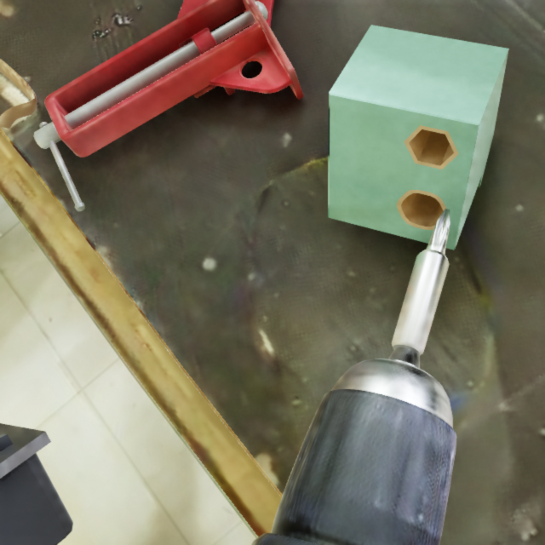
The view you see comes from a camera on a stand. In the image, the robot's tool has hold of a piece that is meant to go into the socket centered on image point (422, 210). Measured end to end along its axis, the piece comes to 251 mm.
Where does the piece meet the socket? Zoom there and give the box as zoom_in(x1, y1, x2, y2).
zoom_in(330, 140, 510, 320)
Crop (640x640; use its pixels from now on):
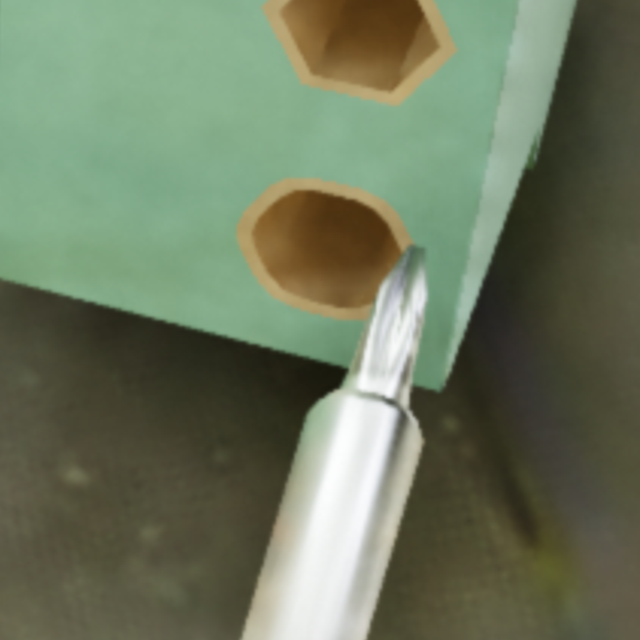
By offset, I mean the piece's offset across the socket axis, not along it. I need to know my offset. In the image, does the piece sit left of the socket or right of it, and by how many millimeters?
Right of it, 7.2 mm
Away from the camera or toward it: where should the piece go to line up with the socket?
Away from it
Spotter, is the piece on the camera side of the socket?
Yes
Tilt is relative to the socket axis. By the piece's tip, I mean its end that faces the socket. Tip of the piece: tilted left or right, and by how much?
Left by 4.8°
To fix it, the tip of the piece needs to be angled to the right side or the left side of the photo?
It needs to be angled to the right side.
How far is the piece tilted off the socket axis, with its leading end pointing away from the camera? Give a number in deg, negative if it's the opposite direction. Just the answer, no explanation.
-12.7
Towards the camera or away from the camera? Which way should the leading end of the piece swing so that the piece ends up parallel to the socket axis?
away
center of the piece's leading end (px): (418, 246)
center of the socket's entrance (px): (327, 250)
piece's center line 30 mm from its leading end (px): (334, 538)
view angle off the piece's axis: 56.5°
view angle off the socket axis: 44.4°
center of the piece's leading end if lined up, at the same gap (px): (320, 268)
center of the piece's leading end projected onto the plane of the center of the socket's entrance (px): (425, 227)
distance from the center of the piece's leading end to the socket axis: 9.9 mm
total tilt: 13.5°
